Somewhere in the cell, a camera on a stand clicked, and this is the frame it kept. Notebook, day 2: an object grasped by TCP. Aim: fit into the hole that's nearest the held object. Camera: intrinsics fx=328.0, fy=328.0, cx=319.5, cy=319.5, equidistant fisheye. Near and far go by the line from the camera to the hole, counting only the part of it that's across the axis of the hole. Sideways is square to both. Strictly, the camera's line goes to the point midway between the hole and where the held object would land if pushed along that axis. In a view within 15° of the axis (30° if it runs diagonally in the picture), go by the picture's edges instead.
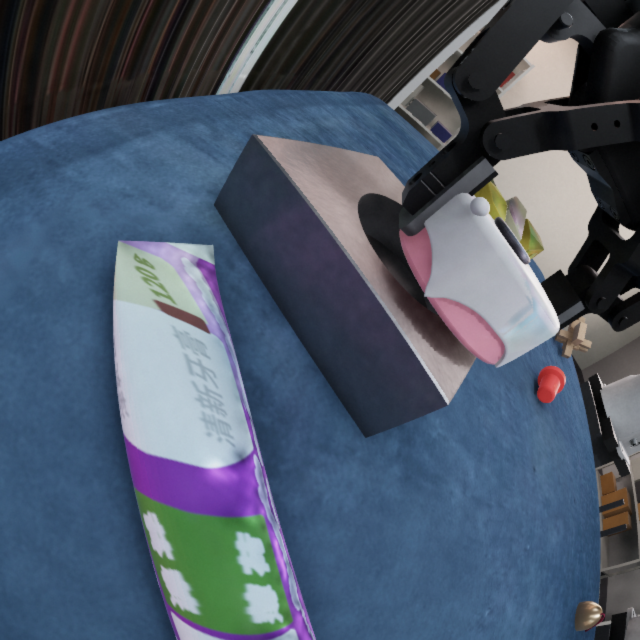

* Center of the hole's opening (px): (419, 251)
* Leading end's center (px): (453, 290)
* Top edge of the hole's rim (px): (370, 193)
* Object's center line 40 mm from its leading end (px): (533, 232)
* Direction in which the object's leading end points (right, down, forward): [-0.62, 0.51, 0.60]
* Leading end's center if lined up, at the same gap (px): (431, 241)
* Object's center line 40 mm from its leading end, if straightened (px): (533, 232)
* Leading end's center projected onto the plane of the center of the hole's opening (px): (439, 300)

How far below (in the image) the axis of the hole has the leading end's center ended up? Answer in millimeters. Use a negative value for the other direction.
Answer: +22.1

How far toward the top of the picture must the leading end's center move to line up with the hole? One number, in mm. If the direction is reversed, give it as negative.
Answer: +22.1

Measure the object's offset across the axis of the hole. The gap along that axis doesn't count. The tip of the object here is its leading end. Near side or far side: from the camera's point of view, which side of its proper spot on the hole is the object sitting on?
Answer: Near side

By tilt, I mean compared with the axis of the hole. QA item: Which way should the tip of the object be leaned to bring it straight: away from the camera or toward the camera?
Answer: The tip should be leaned 5° away from the camera.
